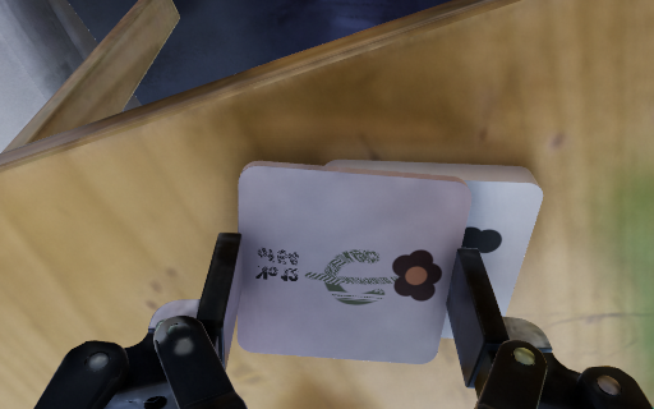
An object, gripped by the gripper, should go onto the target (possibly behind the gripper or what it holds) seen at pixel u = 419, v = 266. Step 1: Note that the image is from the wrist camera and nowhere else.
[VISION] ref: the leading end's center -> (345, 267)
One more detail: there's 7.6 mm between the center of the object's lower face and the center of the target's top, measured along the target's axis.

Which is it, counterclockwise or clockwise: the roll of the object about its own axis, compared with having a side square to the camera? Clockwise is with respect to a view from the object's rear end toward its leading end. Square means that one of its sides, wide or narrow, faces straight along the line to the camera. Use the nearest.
Clockwise

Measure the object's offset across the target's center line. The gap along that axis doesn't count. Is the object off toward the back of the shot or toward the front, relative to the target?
Toward the front

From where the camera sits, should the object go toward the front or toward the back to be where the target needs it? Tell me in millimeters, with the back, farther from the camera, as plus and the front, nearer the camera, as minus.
+9.7 mm

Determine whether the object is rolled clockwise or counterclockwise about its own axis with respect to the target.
Clockwise

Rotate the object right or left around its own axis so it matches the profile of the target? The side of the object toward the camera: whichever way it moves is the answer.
Left

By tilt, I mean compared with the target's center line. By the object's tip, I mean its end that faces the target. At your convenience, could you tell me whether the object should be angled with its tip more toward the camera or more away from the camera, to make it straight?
Toward

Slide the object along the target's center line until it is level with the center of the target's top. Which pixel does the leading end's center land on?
(345, 253)

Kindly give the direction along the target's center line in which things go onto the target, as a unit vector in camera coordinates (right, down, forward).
[0.01, -0.56, 0.83]

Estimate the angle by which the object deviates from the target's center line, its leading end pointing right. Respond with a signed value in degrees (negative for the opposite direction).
-1
